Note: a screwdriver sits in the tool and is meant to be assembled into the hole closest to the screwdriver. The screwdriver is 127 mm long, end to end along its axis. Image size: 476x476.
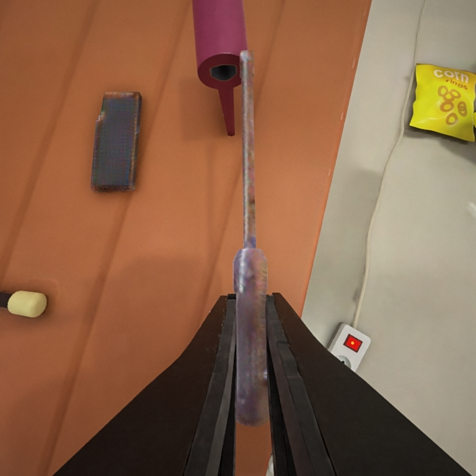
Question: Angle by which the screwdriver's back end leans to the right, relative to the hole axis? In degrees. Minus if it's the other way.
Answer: -4
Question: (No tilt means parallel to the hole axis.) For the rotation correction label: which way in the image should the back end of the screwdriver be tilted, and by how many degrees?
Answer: Right, 4°
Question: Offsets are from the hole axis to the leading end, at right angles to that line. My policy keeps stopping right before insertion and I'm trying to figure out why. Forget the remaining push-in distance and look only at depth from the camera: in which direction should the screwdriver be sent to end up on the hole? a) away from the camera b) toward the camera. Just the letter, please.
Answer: a
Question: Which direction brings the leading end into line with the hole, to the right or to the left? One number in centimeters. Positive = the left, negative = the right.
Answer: 1.0
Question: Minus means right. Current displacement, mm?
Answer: -10 mm
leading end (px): (246, 51)
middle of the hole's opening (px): (223, 73)
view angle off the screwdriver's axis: 50 degrees
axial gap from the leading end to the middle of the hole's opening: 0.1 cm
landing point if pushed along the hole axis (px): (246, 48)
